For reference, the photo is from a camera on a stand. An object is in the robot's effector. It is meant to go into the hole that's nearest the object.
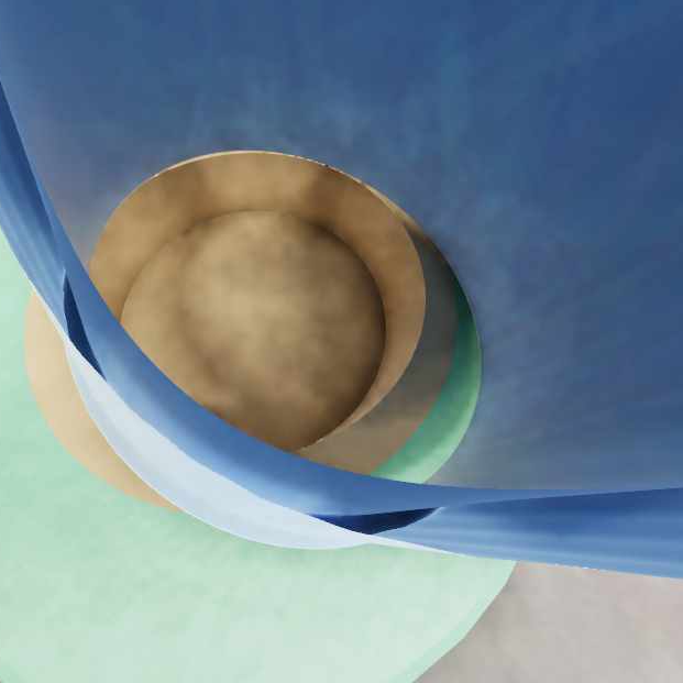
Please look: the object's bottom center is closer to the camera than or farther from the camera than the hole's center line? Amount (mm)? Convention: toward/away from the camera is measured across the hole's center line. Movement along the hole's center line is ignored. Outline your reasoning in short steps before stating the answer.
Bottom at (307, 264), hole at (251, 251)
Gap along the axis ≈ 10.0 mm
Pushed straight in, it lands at (303, 287)
Its miss has a component of 35.0 px closer to the camera
Scale that way ≈ 3.29 px/mm
Offset = 35.0 / 3.29 = 10.6 mm
Final answer: 10.6 mm closer
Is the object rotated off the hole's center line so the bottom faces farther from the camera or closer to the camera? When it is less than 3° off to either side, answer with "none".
none
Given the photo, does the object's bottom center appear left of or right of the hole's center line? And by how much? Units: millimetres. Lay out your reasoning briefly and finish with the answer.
Bottom at (307, 264), hole at (251, 251)
Gap along the axis ≈ 10.0 mm
Pushed straight in, it lands at (303, 287)
Its miss has a component of 52.3 px right
Scale that way ≈ 3.97 px/mm
Offset = 52.3 / 3.97 = 13.2 mm
Final answer: 13.2 mm right
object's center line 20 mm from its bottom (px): (350, 190)
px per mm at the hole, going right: 3.8
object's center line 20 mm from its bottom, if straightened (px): (321, 188)
